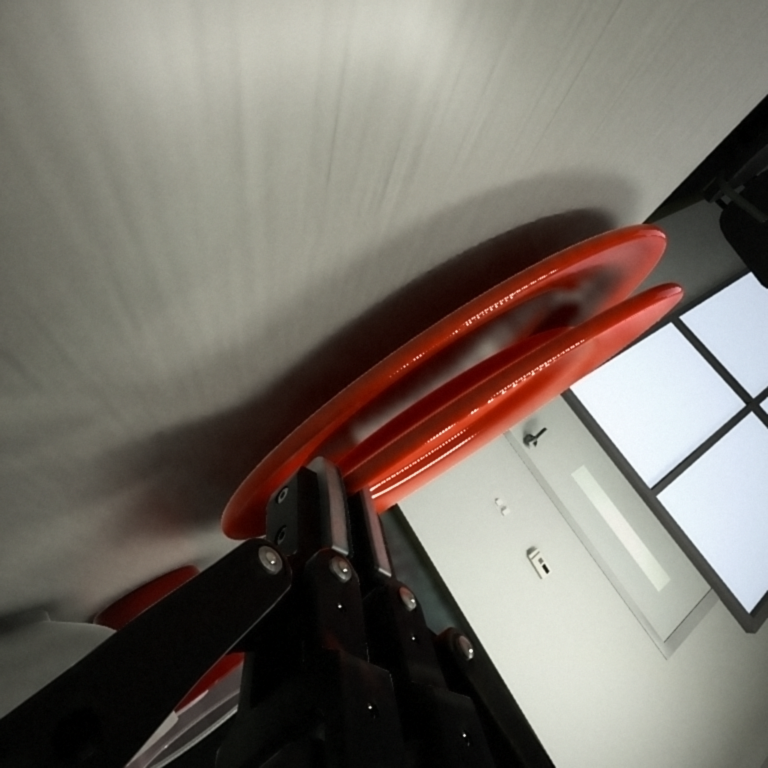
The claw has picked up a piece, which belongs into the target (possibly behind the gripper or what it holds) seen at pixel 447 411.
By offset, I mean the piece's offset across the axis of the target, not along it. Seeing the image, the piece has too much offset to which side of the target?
The left
